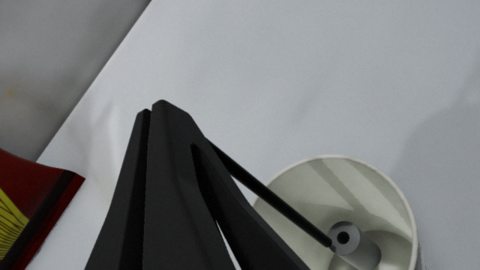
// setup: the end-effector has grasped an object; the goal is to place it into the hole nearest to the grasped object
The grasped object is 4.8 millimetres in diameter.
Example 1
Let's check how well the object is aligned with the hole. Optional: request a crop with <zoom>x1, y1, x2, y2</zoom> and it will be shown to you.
<zoom>280, 170, 380, 270</zoom>
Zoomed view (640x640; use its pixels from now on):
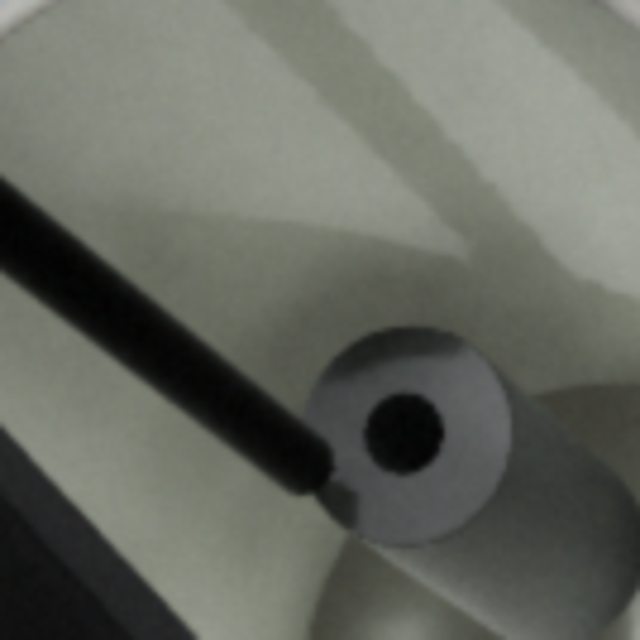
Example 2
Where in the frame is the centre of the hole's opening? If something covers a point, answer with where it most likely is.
(403, 433)
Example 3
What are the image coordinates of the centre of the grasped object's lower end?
(302, 463)
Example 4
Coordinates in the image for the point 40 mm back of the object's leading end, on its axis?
(49, 262)
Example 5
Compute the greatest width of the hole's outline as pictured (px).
84 px
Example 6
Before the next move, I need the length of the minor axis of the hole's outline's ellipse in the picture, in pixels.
78 px
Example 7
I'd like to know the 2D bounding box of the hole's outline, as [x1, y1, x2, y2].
[364, 393, 443, 474]
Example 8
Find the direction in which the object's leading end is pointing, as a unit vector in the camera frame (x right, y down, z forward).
[0.53, 0.48, 0.70]
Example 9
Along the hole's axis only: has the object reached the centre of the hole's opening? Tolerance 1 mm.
No
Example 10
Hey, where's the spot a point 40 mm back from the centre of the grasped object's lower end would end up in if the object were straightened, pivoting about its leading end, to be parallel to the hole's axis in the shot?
(71, 300)
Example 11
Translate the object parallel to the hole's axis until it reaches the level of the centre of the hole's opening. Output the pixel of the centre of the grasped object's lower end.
(333, 485)
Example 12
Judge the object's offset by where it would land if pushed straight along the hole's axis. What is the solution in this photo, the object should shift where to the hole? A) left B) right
B
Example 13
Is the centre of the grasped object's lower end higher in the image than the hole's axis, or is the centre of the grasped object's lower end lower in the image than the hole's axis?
Lower
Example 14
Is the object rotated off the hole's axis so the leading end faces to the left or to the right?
Right
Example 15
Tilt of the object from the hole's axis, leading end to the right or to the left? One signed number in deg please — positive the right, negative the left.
2
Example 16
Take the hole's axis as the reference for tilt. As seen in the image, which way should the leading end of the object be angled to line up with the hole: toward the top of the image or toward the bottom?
top
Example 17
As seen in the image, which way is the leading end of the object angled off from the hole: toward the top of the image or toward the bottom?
bottom
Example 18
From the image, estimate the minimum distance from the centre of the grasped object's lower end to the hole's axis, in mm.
6.5 mm
